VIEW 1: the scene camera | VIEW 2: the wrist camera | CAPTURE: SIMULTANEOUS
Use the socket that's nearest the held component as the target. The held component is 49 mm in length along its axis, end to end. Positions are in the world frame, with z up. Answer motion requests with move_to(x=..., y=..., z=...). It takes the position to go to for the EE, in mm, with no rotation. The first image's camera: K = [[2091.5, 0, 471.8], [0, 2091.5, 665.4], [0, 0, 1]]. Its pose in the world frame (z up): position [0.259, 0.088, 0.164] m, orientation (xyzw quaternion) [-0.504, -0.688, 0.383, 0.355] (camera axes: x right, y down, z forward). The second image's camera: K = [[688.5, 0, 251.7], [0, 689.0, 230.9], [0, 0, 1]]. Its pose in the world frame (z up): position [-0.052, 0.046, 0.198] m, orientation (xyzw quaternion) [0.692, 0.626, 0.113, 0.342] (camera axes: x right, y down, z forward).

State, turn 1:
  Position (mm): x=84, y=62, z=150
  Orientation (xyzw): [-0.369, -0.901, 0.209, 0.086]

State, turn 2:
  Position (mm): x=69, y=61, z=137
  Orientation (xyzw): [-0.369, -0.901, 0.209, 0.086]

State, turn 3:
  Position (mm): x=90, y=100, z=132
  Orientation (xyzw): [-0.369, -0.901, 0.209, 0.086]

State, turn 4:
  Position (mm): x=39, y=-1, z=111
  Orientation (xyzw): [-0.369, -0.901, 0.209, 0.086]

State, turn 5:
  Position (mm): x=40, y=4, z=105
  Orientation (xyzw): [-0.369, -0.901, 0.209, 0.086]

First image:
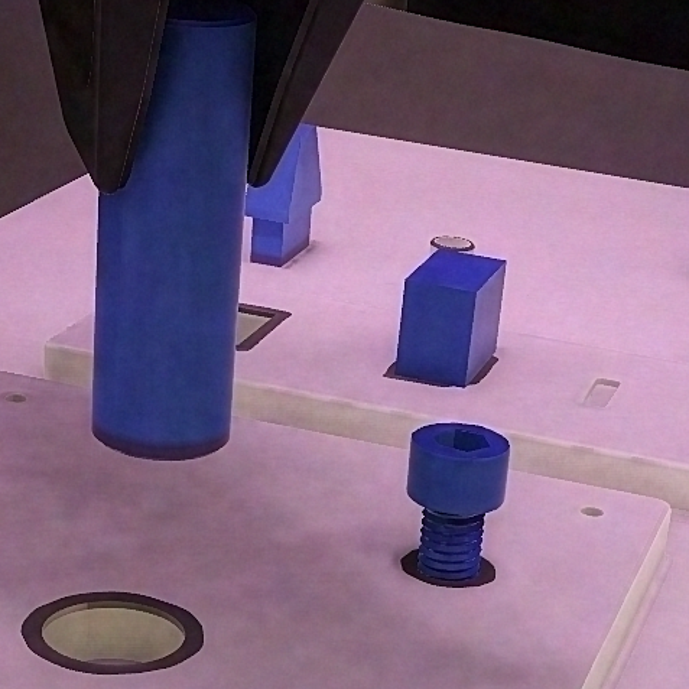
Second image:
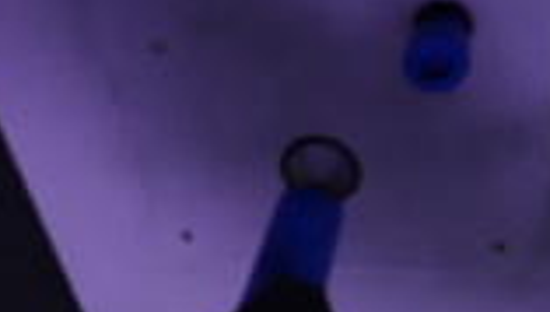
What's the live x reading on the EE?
40 mm
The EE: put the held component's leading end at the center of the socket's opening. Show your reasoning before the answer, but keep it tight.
Now at x=40, y=4, z=105
Move by x=5, y=-3, z=-24
x: 40 + 5 = 45
y: 4 - 3 = 1
z: 105 - 24 = 81
So: move_to(x=45, y=1, z=81)
